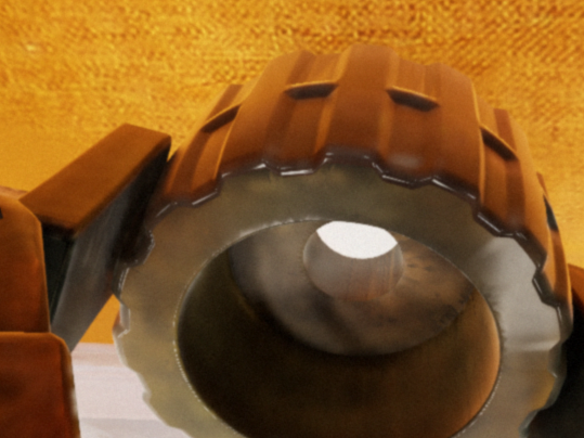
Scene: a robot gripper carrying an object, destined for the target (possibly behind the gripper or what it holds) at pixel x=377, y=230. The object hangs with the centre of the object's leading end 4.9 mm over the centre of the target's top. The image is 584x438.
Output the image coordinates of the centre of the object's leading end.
(360, 218)
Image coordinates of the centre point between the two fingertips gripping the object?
(343, 246)
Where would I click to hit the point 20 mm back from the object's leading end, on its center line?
(347, 296)
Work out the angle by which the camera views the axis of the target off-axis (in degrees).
39°
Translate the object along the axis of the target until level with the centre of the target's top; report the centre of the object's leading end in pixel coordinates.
(362, 200)
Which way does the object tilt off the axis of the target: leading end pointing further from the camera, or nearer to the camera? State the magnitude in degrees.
Further, 5°
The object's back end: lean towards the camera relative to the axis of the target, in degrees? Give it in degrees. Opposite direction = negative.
+5
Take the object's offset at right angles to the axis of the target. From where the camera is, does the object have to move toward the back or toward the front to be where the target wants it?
back
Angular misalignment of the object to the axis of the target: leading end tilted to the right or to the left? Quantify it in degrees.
Right, 1°
